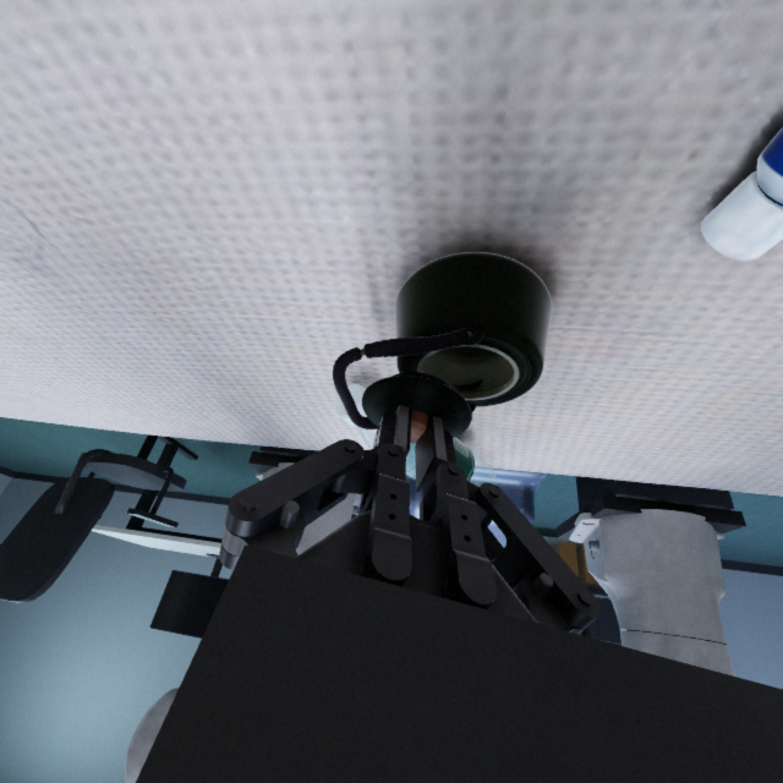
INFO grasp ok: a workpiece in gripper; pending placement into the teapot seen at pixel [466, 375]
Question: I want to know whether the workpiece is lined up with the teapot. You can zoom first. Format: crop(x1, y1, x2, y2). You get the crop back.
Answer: crop(230, 190, 560, 520)
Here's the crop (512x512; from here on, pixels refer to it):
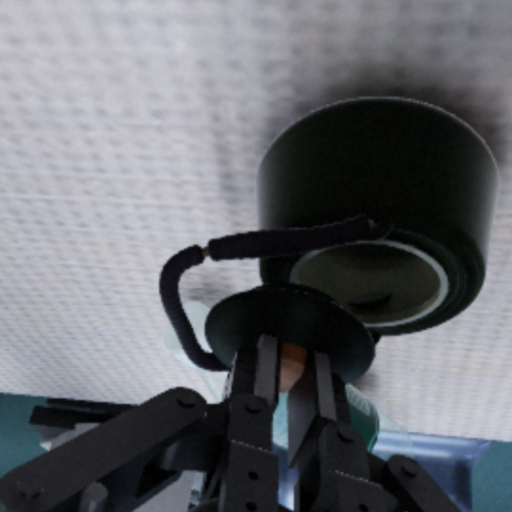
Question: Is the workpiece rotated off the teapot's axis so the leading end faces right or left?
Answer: right
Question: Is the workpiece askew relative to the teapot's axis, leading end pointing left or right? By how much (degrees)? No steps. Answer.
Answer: right, 3 deg
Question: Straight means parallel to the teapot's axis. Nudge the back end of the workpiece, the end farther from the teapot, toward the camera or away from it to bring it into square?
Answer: Away from it
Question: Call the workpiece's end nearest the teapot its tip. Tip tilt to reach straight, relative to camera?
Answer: 5° toward the camera.
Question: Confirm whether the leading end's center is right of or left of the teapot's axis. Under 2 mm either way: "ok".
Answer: left
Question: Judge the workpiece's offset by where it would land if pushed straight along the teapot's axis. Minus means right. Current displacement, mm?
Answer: 26.3 mm
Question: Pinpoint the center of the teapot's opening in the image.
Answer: (366, 287)
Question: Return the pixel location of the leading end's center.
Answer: (292, 318)
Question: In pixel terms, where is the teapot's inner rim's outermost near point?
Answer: (374, 243)
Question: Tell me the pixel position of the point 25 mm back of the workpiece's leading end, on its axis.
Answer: (281, 376)
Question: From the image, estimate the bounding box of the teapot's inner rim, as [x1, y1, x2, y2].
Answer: [296, 243, 441, 324]
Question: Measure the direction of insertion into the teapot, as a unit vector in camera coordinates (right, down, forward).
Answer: [0.15, -0.85, 0.51]
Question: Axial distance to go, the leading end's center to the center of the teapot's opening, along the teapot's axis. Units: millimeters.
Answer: 17.2 mm
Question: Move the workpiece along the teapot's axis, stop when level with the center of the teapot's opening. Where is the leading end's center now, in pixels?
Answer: (297, 279)
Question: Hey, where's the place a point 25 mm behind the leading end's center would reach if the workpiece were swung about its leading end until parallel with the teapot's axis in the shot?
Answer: (284, 379)
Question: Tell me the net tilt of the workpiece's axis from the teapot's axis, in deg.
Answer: 5 deg
